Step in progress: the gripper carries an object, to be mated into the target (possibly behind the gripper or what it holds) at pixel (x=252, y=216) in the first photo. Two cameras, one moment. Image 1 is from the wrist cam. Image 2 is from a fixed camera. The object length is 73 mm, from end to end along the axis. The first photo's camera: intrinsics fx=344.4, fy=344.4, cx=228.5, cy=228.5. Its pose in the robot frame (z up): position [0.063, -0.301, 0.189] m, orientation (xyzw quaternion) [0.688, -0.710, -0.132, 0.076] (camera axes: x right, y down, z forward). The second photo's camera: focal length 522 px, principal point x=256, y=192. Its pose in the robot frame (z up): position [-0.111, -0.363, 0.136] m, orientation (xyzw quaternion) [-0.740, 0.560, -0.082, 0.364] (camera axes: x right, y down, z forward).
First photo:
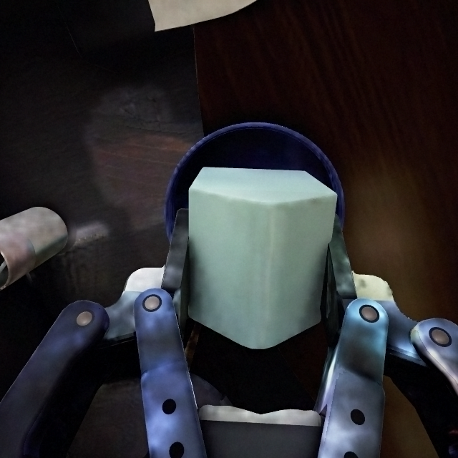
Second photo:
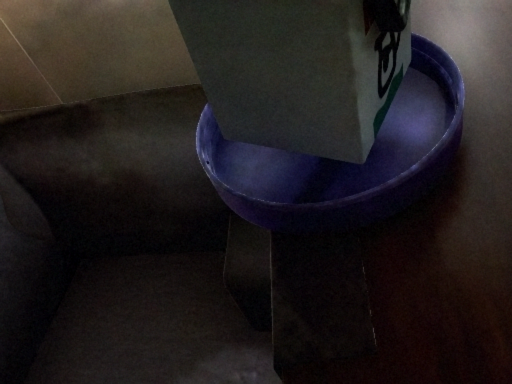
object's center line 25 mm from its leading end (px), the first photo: x=253, y=233
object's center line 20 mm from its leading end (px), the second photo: x=308, y=53
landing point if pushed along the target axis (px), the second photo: x=319, y=104
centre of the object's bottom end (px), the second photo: x=318, y=100
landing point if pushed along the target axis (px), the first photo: x=251, y=217
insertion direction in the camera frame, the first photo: [0.07, -0.29, 0.95]
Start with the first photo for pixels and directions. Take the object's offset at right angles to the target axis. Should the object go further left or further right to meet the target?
right
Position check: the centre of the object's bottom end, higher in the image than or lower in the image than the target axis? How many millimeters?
0.2 mm lower
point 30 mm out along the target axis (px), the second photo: x=302, y=31
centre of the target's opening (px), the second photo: x=321, y=104
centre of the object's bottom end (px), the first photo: x=251, y=218
